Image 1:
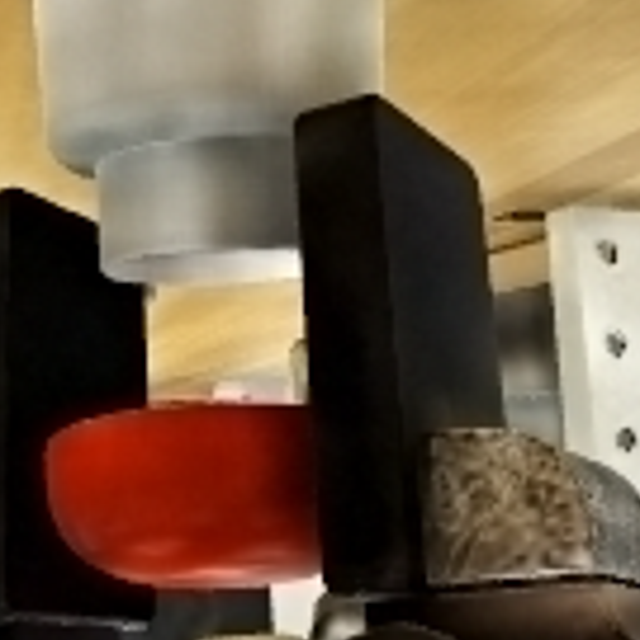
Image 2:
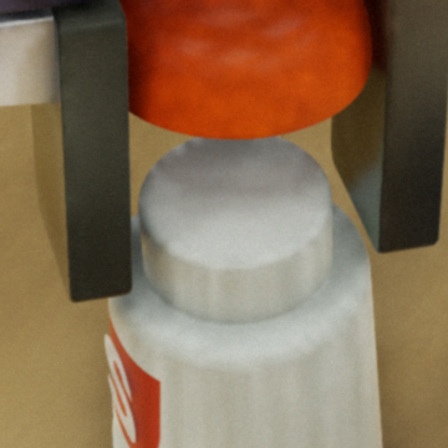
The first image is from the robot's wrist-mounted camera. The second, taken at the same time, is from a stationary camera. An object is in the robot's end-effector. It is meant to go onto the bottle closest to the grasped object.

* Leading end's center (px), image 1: (222, 437)
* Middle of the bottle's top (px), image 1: (223, 269)
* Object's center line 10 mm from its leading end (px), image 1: (227, 557)
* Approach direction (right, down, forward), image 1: [-0.06, -0.98, 0.18]
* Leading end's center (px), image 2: (235, 65)
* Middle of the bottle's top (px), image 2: (234, 194)
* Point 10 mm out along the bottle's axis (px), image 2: (231, 129)
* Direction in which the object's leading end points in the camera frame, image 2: [0.01, 0.74, 0.67]
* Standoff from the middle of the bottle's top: 15.0 mm
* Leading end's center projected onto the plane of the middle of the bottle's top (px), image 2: (240, 164)
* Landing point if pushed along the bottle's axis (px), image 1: (212, 262)
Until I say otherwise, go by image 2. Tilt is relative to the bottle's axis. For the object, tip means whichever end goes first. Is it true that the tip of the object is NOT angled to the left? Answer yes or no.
no
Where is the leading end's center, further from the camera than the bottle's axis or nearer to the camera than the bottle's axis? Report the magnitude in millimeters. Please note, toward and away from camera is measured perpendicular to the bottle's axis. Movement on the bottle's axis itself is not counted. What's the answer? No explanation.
4.8 mm further
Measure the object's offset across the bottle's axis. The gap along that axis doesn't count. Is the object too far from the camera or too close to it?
Too far from the camera, by 4.8 mm.
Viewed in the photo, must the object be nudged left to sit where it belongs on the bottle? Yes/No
Yes
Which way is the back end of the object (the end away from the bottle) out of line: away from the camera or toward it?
Away from the camera
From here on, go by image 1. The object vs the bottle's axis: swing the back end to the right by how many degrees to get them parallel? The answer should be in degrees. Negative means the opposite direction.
1
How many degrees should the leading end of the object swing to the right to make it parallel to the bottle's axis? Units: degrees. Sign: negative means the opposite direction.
-1
